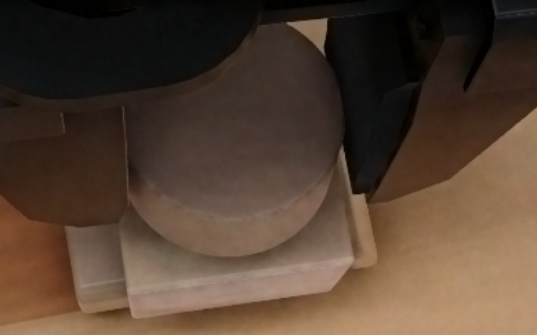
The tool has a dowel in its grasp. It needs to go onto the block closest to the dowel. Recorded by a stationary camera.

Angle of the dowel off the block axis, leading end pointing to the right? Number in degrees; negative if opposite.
-1
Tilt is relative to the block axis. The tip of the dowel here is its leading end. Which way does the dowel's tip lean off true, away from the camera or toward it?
Toward
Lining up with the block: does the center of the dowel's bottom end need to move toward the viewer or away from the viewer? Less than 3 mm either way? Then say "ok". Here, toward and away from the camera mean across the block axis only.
ok
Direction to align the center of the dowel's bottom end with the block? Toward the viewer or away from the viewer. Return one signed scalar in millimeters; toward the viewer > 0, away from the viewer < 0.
0.6
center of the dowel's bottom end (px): (226, 156)
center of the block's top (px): (225, 168)
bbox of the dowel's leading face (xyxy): [118, 59, 331, 258]
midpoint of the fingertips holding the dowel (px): (228, 140)
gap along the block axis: 2.9 mm
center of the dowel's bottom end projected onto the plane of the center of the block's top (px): (225, 163)
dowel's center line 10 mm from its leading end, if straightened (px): (228, 130)
